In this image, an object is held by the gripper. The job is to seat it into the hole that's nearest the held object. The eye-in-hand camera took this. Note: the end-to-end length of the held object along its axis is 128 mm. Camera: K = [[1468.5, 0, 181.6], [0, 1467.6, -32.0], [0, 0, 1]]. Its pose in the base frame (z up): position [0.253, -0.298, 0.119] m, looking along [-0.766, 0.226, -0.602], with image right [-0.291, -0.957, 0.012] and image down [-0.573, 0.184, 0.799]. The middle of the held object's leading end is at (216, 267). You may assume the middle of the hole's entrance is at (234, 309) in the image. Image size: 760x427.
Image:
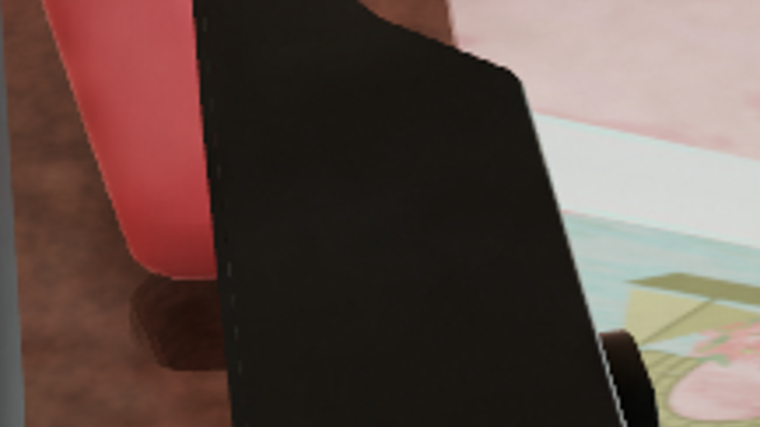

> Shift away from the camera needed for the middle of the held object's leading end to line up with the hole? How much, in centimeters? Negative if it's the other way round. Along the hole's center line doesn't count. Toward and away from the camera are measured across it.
-0.4
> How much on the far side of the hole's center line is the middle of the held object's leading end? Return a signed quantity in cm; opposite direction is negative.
+0.4
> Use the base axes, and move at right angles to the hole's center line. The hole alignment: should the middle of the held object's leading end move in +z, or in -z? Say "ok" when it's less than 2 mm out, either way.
+z
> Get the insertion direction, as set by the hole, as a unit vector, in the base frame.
[-0.99, 0.13, 0.00]
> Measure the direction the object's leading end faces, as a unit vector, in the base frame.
[-0.99, 0.15, 0.00]
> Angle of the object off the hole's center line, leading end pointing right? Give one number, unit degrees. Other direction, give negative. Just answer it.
-1
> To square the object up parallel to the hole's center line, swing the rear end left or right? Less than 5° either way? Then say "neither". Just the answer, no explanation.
neither
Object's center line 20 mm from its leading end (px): (184, 161)
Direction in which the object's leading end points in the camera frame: [0.15, 0.60, 0.79]
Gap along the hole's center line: 0.2 cm
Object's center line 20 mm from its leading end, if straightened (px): (181, 162)
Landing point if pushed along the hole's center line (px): (219, 274)
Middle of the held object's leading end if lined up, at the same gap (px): (232, 302)
